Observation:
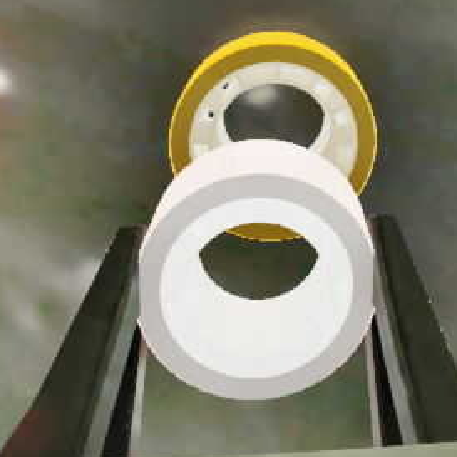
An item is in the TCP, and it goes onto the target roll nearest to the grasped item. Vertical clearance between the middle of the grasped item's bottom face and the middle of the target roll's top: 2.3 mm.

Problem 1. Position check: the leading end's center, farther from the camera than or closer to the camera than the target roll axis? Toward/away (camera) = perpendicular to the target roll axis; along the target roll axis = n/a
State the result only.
Farther
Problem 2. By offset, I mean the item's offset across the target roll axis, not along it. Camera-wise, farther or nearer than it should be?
Farther
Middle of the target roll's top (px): (274, 143)
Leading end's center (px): (259, 241)
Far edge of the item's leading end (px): (257, 341)
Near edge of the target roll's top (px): (277, 41)
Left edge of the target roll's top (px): (168, 143)
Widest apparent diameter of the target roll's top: 208 px
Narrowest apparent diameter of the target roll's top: 198 px
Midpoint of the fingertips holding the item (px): (259, 231)
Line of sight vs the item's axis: 28 degrees
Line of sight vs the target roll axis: 20 degrees
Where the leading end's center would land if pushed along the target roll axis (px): (260, 236)
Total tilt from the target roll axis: 0 degrees
